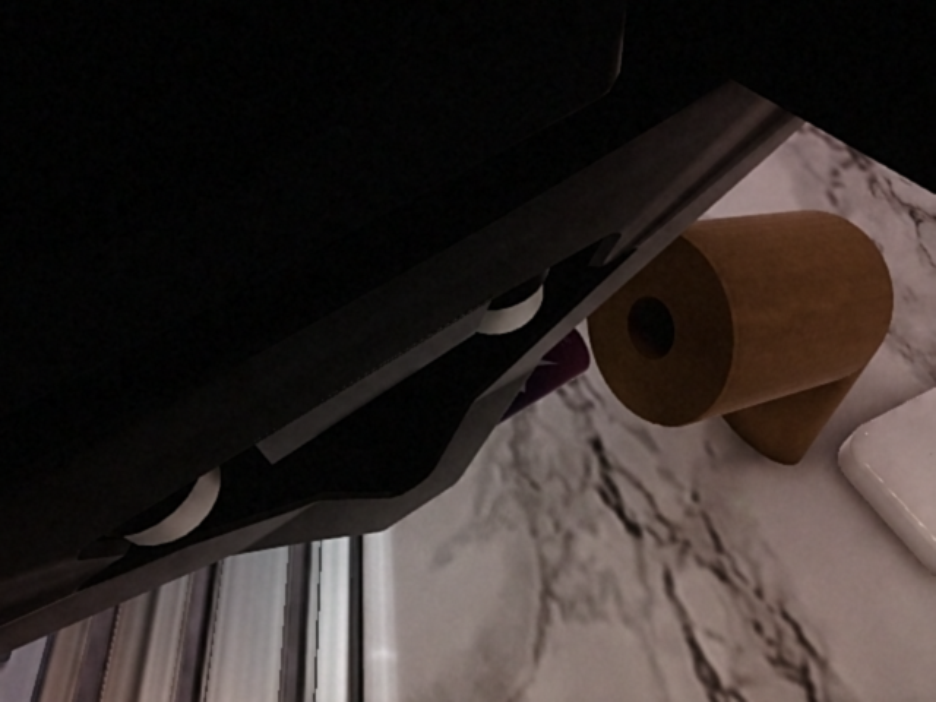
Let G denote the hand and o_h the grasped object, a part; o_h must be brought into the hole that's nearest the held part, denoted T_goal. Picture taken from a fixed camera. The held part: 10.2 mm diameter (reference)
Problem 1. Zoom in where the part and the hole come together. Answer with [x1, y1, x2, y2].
[520, 210, 770, 460]
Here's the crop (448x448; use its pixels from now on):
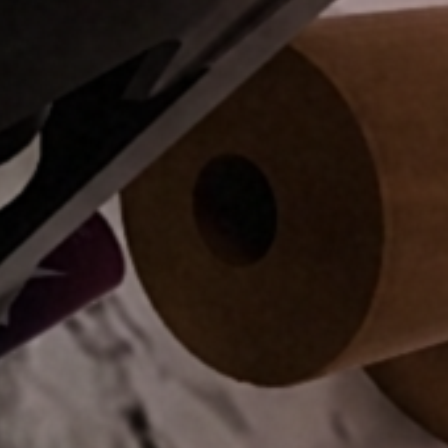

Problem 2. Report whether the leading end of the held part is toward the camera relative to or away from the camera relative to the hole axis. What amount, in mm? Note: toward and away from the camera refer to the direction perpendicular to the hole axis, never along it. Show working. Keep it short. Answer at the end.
Leading end at [95, 238], hole at [232, 210]
Gap along the axis ≈ 19.2 mm
Pushed straight in, it lands at [247, 208]
Its miss has a component of 14.3 px toward the camera
Scale that way ≈ 6.97 px/mm
Offset = 14.3 / 6.97 = 2.1 mm
Answer: 2.1 mm toward

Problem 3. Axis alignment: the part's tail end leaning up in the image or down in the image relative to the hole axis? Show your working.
Leading end at [95, 238]
10 mm back along its center line: [9, 288]
If it were straight, that would be at [6, 256]
The difference has a component of 33.1 px down in the image
At about 10.94 px/mm, that's 33.1 / 10.94 = 3.0 mm
Its tail end leans asin(3.0 / 10) = 17° that way, so its leading end points up in the image
Answer: down

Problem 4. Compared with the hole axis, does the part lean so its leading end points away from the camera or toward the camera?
toward

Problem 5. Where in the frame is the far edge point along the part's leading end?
[70, 241]

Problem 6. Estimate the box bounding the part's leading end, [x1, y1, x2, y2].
[61, 190, 131, 286]

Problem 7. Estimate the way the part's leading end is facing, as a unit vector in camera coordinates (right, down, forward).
[0.83, -0.47, 0.29]

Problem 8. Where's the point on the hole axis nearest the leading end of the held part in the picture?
[82, 239]
